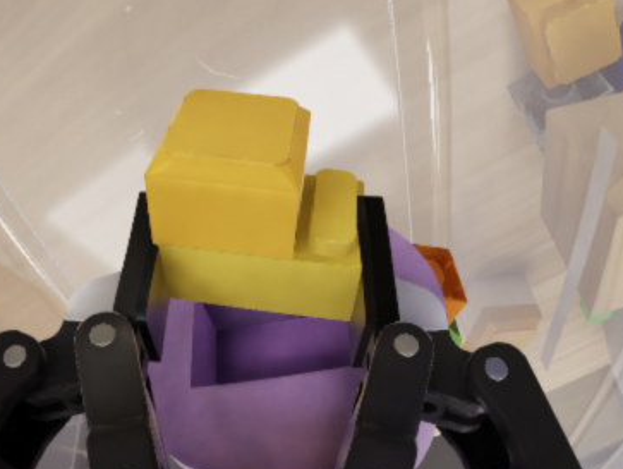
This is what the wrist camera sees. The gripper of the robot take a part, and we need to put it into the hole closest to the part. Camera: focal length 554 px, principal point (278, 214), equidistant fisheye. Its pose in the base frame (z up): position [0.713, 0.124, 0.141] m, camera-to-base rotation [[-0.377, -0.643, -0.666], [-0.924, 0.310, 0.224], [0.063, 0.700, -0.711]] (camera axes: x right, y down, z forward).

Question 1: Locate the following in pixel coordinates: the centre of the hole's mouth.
(277, 323)
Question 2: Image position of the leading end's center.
(263, 263)
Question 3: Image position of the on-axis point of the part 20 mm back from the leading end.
(266, 206)
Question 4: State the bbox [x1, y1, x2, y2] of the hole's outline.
[190, 261, 376, 388]
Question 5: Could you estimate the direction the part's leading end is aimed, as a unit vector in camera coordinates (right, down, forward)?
[-0.06, 0.75, 0.66]
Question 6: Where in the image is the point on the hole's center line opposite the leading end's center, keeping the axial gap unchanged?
(263, 284)
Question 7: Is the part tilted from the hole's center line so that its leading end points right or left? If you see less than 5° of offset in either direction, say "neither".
left
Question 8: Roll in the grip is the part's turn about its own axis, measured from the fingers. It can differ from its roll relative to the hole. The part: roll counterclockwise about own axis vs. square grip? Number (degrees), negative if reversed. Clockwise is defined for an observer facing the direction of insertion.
-6
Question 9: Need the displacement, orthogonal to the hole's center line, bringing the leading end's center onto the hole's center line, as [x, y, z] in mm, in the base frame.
[0.0, 0.2, 6.8]
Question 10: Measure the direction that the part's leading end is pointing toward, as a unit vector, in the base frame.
[-0.90, 0.43, 0.05]
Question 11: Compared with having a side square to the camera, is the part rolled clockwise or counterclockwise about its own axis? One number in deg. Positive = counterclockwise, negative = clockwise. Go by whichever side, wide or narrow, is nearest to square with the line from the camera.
-5
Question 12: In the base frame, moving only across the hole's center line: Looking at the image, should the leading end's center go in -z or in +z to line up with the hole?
+z
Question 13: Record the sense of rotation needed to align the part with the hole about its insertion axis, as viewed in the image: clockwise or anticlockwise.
anticlockwise
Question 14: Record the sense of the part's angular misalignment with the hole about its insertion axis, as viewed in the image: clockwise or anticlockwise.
clockwise
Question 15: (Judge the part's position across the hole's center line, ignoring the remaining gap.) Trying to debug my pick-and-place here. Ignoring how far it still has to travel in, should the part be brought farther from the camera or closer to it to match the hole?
Closer
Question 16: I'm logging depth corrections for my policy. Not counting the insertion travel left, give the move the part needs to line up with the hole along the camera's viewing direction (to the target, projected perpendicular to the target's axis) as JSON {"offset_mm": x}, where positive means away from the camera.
{"offset_mm": -6.6}
